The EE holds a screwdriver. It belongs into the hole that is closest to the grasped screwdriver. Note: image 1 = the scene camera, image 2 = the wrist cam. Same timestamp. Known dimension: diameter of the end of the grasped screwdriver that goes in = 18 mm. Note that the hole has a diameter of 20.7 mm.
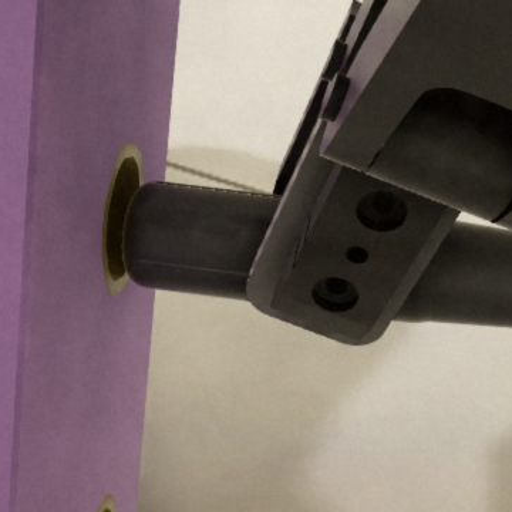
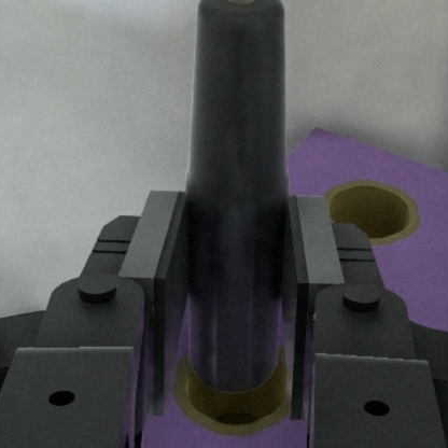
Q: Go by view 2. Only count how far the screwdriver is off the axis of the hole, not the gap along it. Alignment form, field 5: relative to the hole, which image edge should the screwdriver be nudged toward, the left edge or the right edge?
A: Right edge
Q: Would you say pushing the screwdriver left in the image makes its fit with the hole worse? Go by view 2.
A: Yes
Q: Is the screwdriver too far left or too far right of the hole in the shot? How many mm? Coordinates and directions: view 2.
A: Left, 1 mm
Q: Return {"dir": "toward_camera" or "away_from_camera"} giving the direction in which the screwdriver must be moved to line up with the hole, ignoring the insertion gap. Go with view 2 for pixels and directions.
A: {"dir": "toward_camera"}
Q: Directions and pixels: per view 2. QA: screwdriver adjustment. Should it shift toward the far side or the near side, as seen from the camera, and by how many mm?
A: Near side, 3 mm
